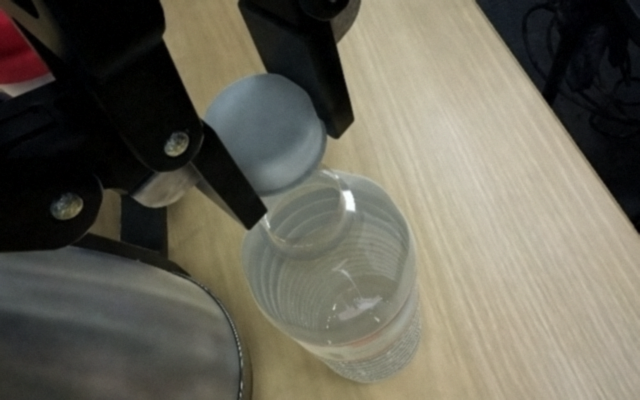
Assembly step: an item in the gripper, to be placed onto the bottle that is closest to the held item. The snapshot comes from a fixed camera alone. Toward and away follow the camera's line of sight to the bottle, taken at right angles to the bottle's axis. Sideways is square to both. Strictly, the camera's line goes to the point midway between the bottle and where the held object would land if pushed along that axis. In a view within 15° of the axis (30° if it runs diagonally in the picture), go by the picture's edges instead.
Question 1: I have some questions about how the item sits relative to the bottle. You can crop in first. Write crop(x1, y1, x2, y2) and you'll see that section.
crop(200, 60, 420, 280)
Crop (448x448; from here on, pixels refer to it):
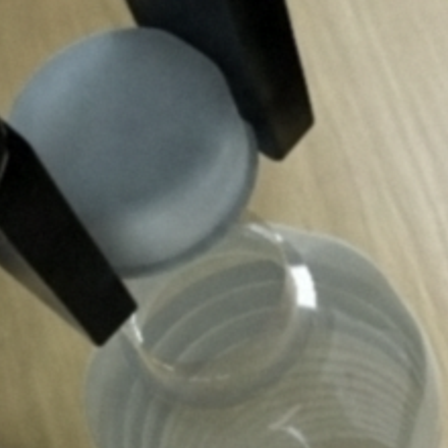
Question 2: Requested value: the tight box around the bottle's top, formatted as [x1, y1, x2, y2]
[125, 224, 293, 380]
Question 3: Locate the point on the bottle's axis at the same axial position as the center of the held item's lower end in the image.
[156, 202]
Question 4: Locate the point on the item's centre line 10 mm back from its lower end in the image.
[117, 128]
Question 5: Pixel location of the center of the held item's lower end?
[142, 174]
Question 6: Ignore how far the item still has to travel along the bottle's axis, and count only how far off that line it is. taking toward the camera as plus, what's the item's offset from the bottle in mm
-5 mm
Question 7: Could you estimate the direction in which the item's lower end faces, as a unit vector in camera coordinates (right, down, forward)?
[0.20, 0.44, 0.88]
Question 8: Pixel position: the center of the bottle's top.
[208, 299]
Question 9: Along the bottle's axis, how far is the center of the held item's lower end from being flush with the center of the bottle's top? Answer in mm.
28 mm
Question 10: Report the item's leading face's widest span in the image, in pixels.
237 px
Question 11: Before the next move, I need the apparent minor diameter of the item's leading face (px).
191 px
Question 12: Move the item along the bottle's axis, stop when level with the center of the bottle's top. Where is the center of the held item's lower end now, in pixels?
[196, 274]
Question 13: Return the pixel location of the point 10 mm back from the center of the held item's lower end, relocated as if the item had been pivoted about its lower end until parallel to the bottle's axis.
[118, 128]
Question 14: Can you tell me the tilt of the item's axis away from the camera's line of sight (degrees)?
36.9 degrees
